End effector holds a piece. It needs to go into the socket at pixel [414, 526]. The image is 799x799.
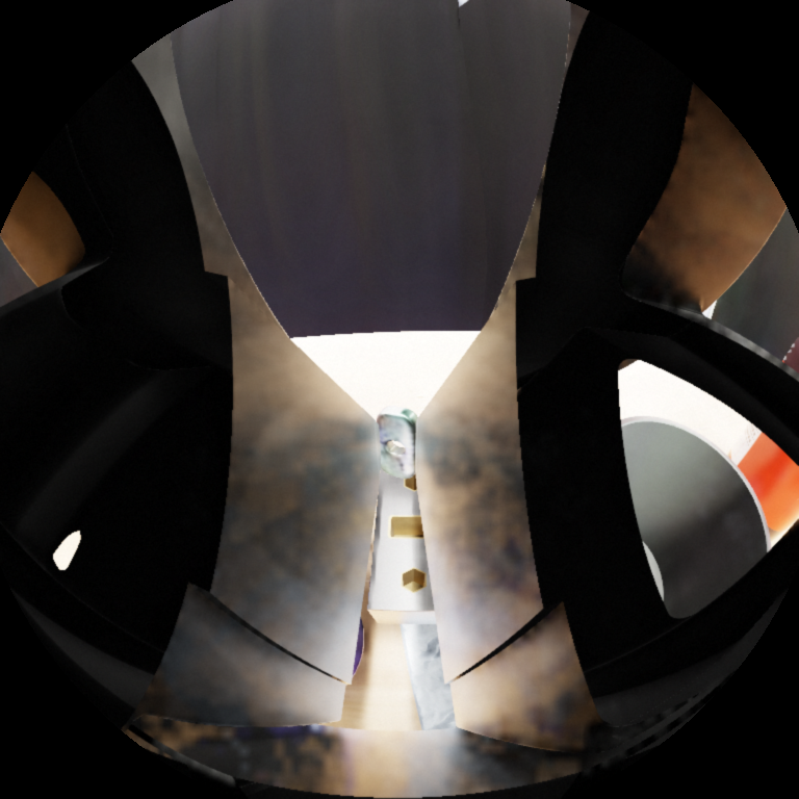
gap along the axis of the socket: 11.0 mm
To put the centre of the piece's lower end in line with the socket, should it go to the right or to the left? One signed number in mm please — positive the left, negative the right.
-4.4
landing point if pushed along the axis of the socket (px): (400, 490)
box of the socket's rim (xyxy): [390, 516, 437, 537]
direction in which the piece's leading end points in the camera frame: [0.02, 0.86, 0.51]
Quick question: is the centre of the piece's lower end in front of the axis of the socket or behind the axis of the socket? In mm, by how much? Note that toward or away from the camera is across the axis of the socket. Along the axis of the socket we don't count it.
15.1 mm behind
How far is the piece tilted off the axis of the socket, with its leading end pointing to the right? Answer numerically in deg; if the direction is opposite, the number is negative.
-1
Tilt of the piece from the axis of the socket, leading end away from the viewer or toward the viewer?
toward
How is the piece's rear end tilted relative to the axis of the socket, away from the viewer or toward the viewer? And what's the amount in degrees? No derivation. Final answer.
8° away
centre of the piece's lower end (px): (399, 473)
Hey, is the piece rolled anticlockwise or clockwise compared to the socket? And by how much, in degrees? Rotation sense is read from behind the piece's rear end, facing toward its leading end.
19° clockwise
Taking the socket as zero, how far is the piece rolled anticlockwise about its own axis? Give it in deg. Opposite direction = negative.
-19
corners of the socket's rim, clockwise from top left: (391, 516), (437, 516), (437, 537), (390, 537)
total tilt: 9°
